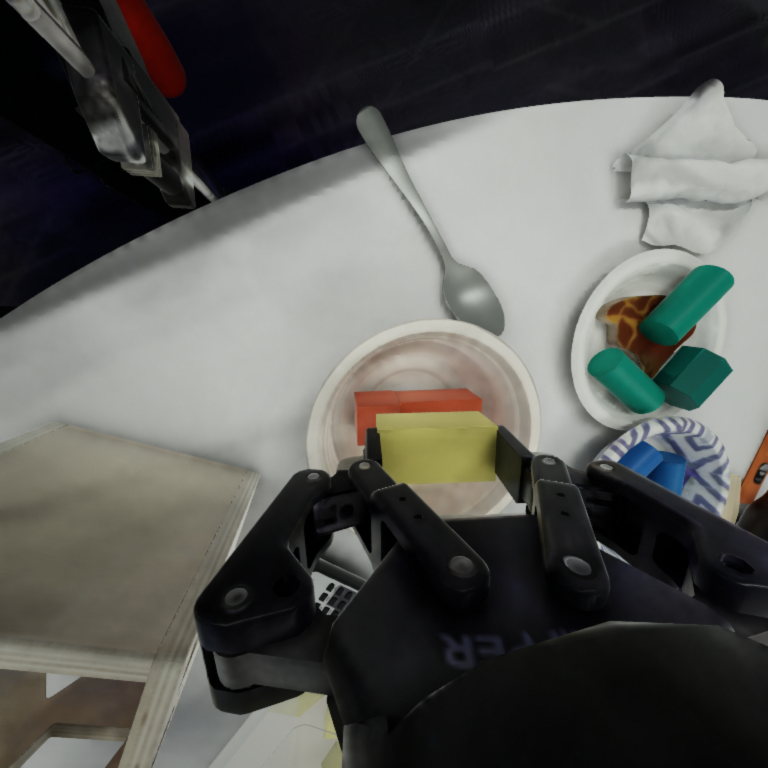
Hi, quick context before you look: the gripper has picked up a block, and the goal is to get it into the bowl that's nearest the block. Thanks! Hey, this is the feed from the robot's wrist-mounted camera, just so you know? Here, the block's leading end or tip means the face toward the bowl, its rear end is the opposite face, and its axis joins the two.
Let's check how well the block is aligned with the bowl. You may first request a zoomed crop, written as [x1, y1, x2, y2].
[180, 220, 590, 630]
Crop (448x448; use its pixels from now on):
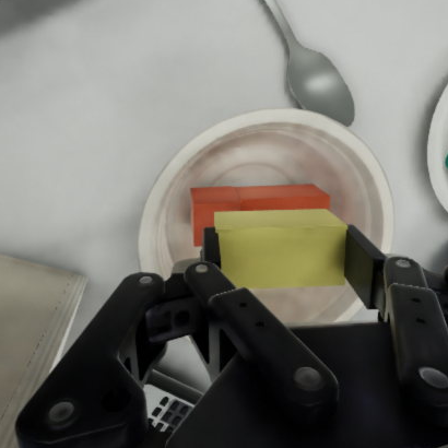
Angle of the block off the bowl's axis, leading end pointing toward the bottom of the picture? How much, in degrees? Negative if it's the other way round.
2.0
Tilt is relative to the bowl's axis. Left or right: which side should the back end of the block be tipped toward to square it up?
Right
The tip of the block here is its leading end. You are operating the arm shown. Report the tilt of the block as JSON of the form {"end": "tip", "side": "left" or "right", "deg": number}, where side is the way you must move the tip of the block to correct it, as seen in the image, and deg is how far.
{"end": "tip", "side": "left", "deg": 7.1}
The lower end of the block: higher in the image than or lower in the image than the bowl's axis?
Higher
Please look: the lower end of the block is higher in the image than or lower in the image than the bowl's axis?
Higher
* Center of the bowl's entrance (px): (274, 243)
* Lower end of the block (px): (270, 236)
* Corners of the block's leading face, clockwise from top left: (213, 211), (326, 208), (324, 260), (214, 263)
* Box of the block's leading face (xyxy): [213, 208, 326, 263]
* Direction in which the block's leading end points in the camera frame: [-0.05, -0.18, 0.98]
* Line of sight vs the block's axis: 22.2°
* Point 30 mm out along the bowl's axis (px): (293, 266)
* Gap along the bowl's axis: 14.3 mm
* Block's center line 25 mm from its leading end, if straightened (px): (286, 256)
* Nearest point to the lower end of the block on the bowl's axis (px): (282, 253)
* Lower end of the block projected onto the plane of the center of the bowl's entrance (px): (262, 227)
